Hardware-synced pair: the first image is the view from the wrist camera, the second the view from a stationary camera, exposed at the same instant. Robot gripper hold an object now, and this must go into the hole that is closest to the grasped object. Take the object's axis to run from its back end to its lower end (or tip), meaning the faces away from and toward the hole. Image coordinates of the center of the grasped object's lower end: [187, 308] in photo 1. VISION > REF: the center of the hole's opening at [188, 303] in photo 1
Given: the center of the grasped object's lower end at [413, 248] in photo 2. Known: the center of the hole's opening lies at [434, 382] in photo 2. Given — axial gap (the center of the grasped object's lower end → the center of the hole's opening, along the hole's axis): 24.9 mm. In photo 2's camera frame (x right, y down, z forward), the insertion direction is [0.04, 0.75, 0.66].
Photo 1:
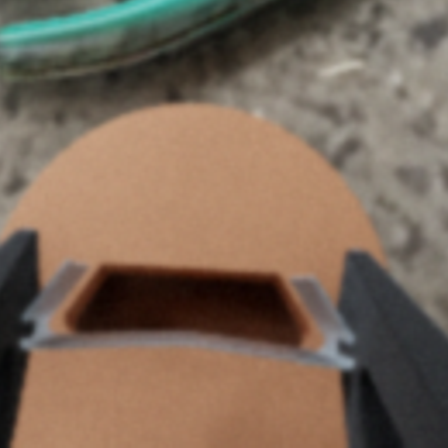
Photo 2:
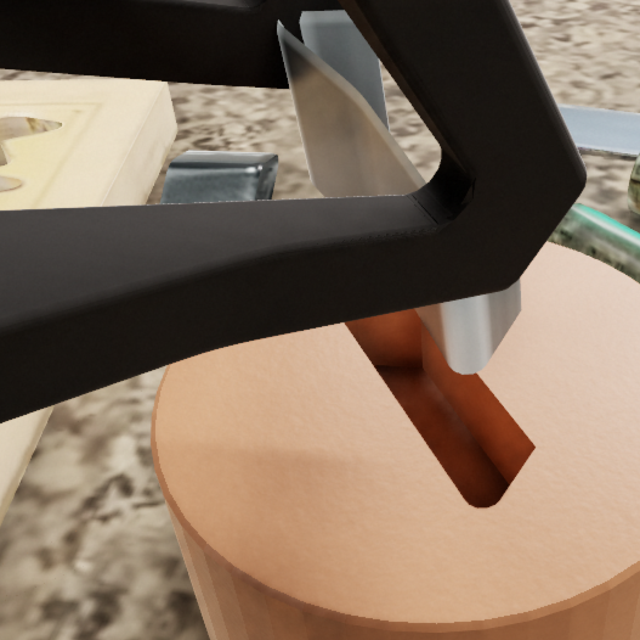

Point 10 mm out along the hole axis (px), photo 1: [187, 299]
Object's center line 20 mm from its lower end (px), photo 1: [187, 311]
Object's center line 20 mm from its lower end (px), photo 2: [393, 110]
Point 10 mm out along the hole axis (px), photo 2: [432, 329]
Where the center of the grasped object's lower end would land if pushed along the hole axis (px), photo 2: [419, 390]
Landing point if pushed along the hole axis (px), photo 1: [190, 318]
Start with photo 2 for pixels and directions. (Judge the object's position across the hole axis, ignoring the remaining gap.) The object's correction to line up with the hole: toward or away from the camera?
Away
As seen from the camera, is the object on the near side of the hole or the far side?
near
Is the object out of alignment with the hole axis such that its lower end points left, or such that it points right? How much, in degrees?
Right, 4 degrees
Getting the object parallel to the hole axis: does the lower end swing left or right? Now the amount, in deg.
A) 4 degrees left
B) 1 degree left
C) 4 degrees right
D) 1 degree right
A
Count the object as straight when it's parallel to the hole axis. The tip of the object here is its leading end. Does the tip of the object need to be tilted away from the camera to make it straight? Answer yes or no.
no
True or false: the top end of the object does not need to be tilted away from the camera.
False
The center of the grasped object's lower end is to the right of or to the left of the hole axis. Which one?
Left
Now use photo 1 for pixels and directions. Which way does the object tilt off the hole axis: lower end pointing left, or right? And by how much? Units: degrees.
Left, 1 degree
